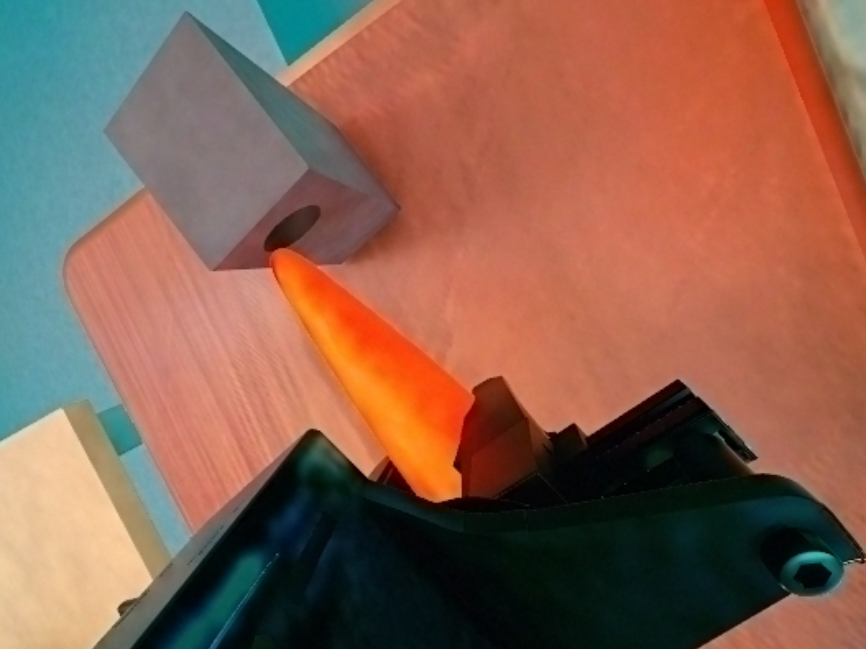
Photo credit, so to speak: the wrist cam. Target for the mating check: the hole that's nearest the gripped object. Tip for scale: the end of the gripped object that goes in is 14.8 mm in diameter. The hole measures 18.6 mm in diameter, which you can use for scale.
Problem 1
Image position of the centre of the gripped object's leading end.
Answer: [274, 251]
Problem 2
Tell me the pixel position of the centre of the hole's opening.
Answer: [292, 229]
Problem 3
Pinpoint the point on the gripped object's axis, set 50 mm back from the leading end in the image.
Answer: [401, 393]
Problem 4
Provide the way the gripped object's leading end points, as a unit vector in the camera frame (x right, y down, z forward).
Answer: [-0.67, -0.74, 0.04]
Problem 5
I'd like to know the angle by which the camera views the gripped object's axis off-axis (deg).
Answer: 70 degrees
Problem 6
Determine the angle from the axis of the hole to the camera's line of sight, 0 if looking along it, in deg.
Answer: 70 degrees
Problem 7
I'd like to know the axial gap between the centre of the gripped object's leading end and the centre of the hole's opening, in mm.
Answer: 2 mm
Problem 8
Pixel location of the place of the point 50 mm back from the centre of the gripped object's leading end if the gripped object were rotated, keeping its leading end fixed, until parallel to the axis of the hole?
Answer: [391, 401]
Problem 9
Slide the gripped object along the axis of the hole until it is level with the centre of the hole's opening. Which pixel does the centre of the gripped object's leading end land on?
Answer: [269, 245]
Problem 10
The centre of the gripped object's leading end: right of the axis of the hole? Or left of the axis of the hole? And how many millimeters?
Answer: Left, 8 mm
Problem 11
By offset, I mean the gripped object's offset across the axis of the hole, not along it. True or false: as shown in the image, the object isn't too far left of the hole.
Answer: False
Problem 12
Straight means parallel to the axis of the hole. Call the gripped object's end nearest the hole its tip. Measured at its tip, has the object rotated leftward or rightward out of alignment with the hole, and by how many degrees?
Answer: Leftward, 4°
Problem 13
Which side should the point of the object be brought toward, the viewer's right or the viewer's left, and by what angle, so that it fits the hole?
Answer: The viewer's right, 4°
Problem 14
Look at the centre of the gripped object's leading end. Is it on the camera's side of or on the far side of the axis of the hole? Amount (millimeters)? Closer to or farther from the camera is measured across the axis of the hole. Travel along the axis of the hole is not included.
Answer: Camera's side, 1 mm
